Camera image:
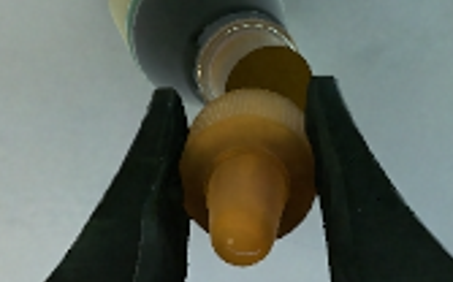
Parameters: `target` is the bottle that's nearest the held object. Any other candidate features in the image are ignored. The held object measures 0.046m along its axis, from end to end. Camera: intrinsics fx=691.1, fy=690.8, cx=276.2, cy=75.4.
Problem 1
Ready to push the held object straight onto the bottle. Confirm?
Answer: No. Swing the held object's back end 19.0 deg right and 2.7 deg down in the image, pivoting on its leading end. Shift the held object 11.4 mm right and 6.9 mm up in the image. Then push it straight on.
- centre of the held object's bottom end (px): (251, 150)
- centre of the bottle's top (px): (270, 91)
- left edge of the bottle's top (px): (223, 96)
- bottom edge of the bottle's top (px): (270, 135)
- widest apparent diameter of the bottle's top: 94 px
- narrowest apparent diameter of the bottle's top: 84 px
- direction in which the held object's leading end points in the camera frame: [0.00, -0.26, 0.97]
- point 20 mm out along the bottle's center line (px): (296, 117)
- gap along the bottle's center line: 20.1 mm
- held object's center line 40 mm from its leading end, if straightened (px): (314, 234)
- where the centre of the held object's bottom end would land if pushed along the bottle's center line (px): (229, 120)
